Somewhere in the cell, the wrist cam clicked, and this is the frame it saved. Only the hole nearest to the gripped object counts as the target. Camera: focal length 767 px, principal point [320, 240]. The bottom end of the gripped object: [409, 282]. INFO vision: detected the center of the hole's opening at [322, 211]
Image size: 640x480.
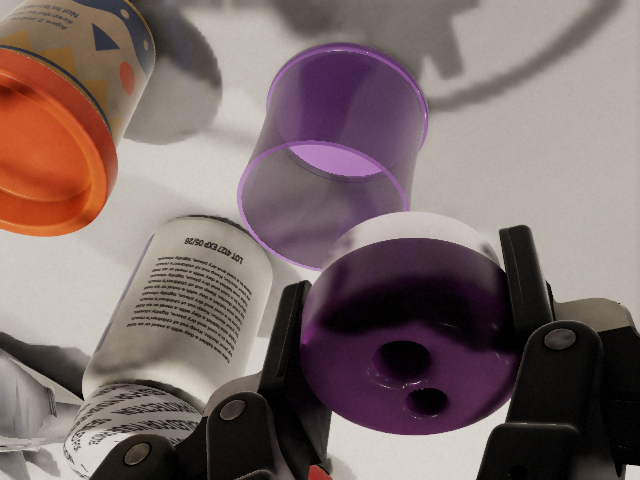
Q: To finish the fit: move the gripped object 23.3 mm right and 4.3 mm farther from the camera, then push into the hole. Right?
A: Not yet. That move goes the wrong way. Swing the gripped object's rear end 6 degrees left and 5 degrees farther from the camera, pivoting on its leading end. Shift the gripped object 23.3 mm left and 4.3 mm farther from the camera. Then slide it straight in.
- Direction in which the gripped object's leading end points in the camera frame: [0.06, -0.64, 0.76]
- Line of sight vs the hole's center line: 43 degrees
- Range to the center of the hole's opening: 19.0 cm
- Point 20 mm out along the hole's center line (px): [307, 269]
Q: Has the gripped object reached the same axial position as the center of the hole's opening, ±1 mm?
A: No
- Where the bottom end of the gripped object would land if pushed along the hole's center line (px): [418, 216]
